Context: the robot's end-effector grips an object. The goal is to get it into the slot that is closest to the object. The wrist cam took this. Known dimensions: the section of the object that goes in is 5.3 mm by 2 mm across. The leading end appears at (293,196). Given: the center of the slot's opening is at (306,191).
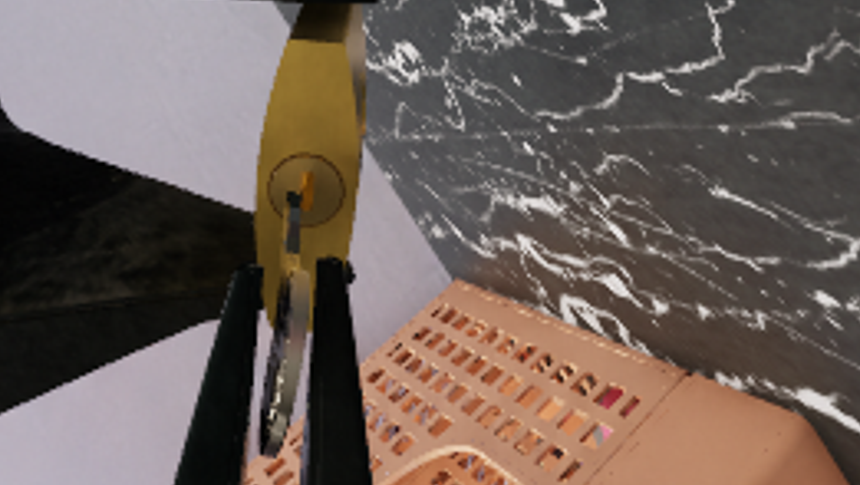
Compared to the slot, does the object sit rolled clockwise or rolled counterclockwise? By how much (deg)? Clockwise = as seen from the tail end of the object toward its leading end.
7° clockwise

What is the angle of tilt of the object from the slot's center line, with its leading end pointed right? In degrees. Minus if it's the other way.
-6

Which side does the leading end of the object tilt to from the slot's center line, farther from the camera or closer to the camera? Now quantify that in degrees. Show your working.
If it were straight, the object would be seen about 27° from end-on
It's seen about 32° from end-on
Its tail end leans 32 - 27 = 5° farther from the camera, so its leading end points closer to the camera
So: 5° closer

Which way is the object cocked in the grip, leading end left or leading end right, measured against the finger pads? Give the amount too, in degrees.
1° left

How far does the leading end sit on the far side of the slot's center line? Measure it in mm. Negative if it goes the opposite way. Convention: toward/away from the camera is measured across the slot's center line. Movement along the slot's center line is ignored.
-0.1

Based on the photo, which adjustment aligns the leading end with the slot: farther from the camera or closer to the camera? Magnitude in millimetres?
0.1 mm farther
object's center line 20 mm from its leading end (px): (287,285)
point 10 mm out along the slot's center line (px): (298,223)
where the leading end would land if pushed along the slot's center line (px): (295,187)
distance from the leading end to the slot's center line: 1.7 mm
